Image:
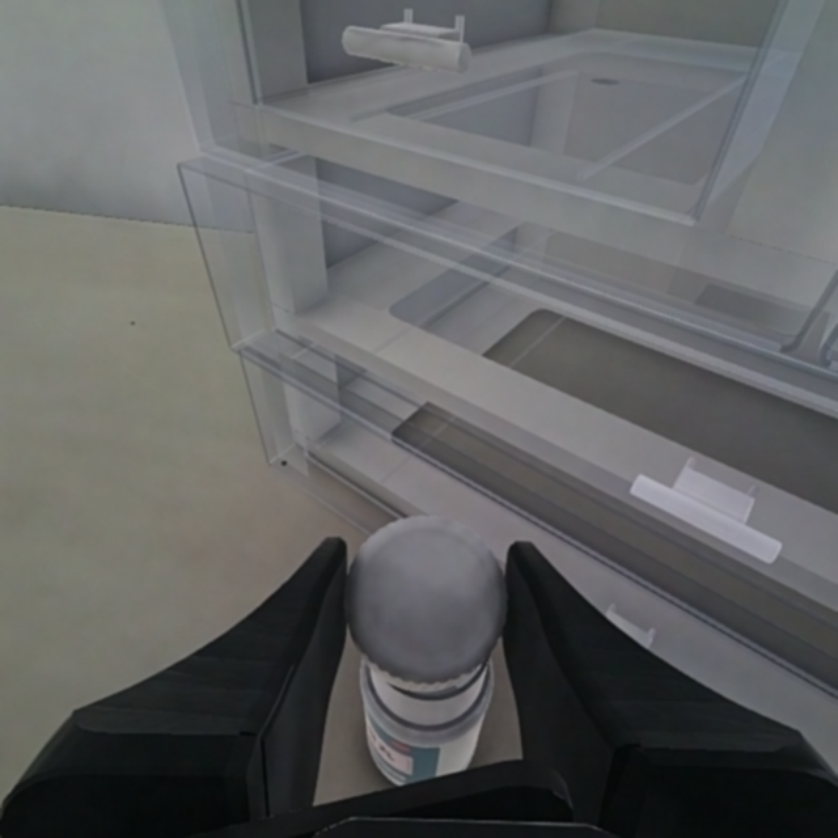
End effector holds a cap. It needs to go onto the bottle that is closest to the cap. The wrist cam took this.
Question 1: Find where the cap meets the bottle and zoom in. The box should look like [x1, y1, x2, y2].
[270, 490, 560, 780]
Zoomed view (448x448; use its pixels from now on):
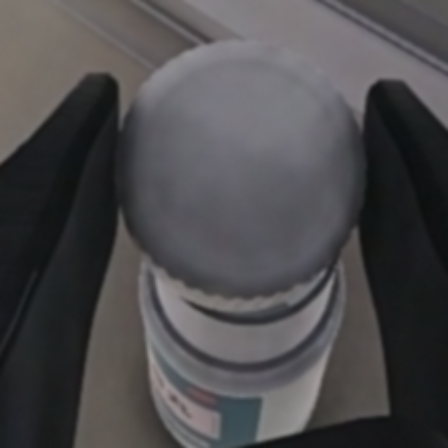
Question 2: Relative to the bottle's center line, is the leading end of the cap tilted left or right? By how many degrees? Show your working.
Leading end at (235, 186)
10 mm back along its center line: (238, 171)
If it were straight, that would be at (237, 153)
The difference has a component of 2.4 px right
At about 6.73 px/mm, that's 2.4 / 6.73 = 0.4 mm
Its top leans asin(0.4 / 10) = 2° that way, so its leading end points left
Answer: Left, 2°
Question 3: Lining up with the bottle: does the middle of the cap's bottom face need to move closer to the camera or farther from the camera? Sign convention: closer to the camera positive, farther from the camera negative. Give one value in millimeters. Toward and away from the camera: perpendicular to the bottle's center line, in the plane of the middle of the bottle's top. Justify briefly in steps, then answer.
Leading end at (235, 186), bottle at (247, 224)
Gap along the axis ≈ 7.1 mm
Pushed straight on, it lands at (234, 207)
Its miss has a component of 15.4 px farther from the camera
Scale that way ≈ 5.95 px/mm
Offset = 15.4 / 5.95 = 2.6 mm
Answer: 2.6
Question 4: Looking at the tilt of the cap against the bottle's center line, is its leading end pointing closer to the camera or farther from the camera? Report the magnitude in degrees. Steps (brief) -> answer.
Leading end at (235, 186)
10 mm back along its center line: (238, 171)
If it were straight, that would be at (237, 153)
The difference has a component of 16.1 px closer to the camera
At about 6.19 px/mm, that's 16.1 / 6.19 = 2.6 mm
Its top leans asin(2.6 / 10) = 15° that way, so its leading end points farther from the camera
Answer: Farther, 15°
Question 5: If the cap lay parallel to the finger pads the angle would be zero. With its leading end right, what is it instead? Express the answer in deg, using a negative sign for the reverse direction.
-1
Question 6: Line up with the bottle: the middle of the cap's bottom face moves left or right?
Right
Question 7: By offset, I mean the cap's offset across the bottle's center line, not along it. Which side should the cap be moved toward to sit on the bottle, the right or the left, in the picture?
right
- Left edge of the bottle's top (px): (152, 215)
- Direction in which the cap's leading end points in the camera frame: [-0.04, 0.53, 0.85]
